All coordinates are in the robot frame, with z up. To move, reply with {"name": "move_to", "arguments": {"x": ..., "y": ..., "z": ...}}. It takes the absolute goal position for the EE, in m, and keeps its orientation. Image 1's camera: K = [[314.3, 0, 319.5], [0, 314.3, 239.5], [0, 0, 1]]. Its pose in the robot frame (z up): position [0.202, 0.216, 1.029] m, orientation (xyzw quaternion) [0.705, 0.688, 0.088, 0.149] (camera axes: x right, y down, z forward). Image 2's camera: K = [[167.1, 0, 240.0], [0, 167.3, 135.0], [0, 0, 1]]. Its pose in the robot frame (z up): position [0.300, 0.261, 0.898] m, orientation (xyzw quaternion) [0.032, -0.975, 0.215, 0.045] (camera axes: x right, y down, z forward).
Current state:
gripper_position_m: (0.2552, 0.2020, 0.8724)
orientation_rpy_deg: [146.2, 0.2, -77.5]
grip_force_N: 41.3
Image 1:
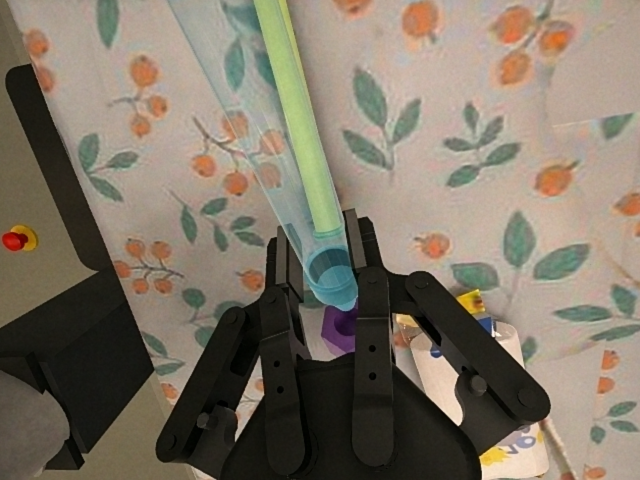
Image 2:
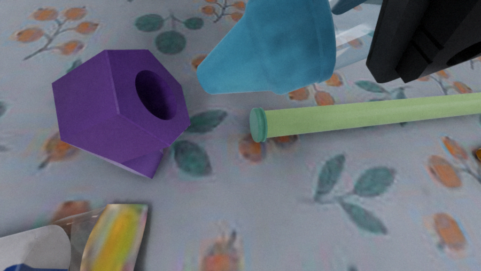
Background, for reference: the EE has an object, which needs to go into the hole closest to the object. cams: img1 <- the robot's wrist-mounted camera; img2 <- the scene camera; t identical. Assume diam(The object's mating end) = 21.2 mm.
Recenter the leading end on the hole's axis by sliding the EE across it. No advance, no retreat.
{"name": "move_to", "arguments": {"x": 0.2560, "y": 0.1996, "z": 0.8729}}
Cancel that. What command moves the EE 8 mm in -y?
{"name": "move_to", "arguments": {"x": 0.2552, "y": 0.1940, "z": 0.8724}}
